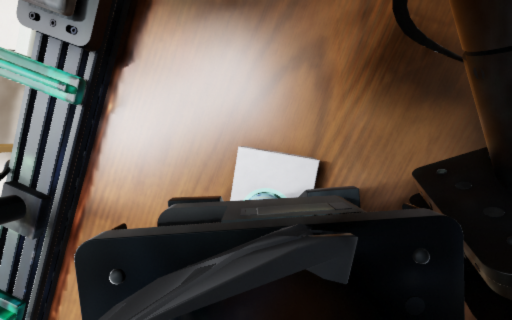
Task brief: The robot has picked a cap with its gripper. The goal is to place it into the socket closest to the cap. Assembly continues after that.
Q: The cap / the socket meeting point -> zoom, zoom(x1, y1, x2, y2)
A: zoom(210, 160, 310, 260)
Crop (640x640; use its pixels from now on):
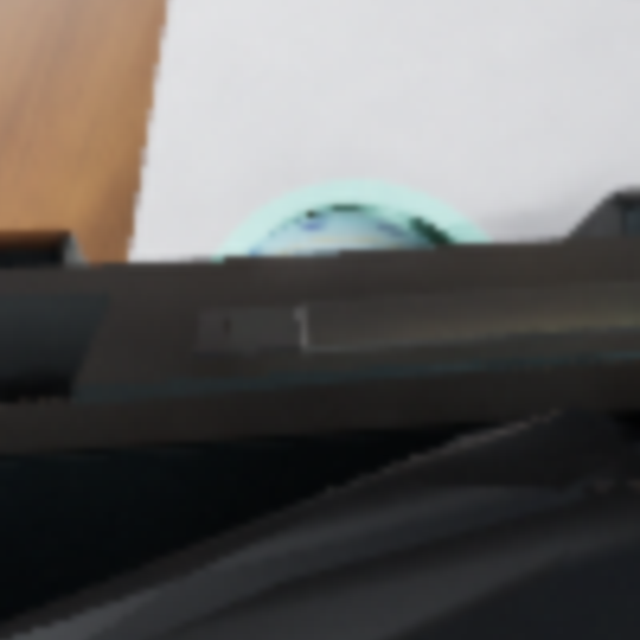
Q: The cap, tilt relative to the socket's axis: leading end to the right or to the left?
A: left
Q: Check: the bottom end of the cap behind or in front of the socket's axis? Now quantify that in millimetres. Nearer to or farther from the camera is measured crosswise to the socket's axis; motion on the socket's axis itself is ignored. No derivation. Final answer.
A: in front, 1.4 mm
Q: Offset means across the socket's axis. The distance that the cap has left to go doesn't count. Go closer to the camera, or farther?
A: Farther.
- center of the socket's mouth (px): (359, 347)
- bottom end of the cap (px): (344, 345)
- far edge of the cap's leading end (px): (317, 475)
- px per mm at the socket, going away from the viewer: 7.6
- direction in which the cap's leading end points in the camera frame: [0.01, -0.10, 1.00]
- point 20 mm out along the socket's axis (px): (347, 413)
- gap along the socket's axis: 4.1 mm
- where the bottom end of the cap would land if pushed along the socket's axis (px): (346, 333)
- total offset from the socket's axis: 2.4 mm
